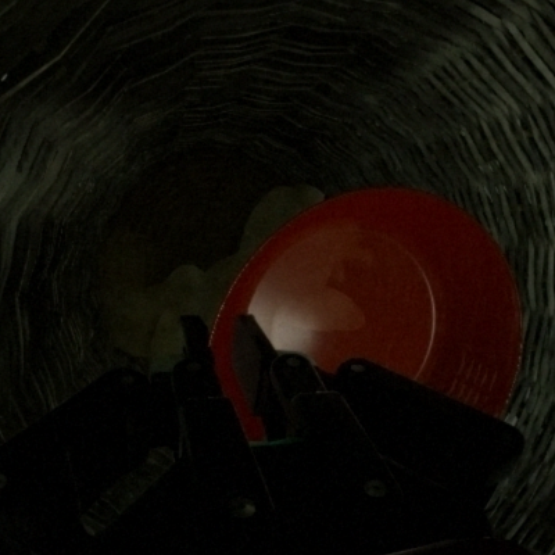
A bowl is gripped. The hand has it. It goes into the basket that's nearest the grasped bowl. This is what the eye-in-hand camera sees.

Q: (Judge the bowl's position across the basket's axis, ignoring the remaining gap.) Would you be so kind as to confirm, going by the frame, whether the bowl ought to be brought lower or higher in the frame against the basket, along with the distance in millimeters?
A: Lower, 2.8 mm
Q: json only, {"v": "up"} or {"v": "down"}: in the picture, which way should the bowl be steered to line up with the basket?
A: {"v": "down"}
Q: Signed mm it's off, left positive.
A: -22.1 mm
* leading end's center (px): (343, 333)
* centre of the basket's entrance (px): (275, 318)
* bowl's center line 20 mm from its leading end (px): (357, 348)
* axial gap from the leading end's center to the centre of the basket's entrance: 35.3 mm
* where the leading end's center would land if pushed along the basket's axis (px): (319, 313)
